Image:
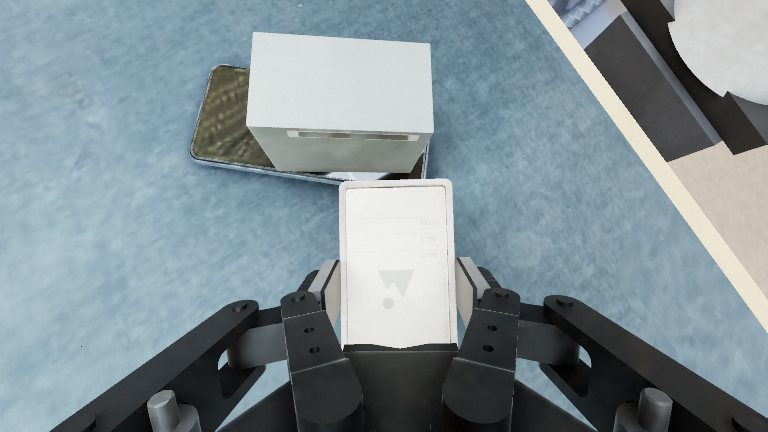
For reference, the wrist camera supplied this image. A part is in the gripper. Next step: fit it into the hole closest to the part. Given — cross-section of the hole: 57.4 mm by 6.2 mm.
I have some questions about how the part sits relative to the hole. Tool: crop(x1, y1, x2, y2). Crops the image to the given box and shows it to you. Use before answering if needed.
crop(240, 62, 610, 432)
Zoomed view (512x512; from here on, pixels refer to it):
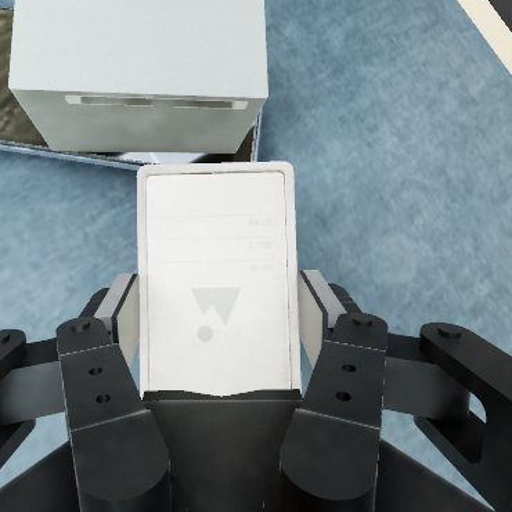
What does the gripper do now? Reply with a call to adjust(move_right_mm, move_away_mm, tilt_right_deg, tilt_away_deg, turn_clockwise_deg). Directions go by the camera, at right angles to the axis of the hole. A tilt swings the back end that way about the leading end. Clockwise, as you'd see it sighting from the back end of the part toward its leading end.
adjust(-20.3, 1.5, -1, -8, 8)
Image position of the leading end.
(214, 163)
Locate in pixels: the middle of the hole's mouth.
(158, 102)
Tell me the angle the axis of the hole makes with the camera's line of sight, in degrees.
65.2
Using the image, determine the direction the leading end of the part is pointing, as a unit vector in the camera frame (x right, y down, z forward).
[-0.02, -1.00, 0.05]
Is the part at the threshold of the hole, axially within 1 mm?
No
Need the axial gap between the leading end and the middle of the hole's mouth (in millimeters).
24.2
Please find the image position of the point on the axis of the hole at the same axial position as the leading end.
(157, 165)
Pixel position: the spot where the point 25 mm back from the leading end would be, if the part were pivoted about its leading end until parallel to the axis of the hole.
(215, 233)
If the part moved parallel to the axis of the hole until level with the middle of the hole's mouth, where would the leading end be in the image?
(213, 100)
